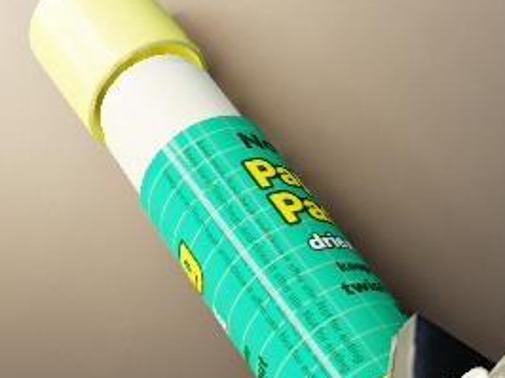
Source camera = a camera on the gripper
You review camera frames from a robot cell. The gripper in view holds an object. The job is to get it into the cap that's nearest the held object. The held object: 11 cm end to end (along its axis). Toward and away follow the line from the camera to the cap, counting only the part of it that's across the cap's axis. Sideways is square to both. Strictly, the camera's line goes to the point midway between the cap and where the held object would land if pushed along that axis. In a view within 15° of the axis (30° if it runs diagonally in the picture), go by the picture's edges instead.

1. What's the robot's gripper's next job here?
Swing the object's back end 3 degrees away from the viewer, pivoting on its leading end. Move the object 1.9 mm away from the viewer. Then guide it straight in.
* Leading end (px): (150, 100)
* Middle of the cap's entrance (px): (149, 97)
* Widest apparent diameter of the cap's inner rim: 125 px
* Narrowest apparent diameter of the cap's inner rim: 83 px
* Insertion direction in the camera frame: [-0.54, -0.72, 0.43]
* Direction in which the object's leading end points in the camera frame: [-0.51, -0.72, 0.47]
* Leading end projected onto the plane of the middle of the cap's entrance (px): (145, 93)
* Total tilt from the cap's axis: 3 degrees
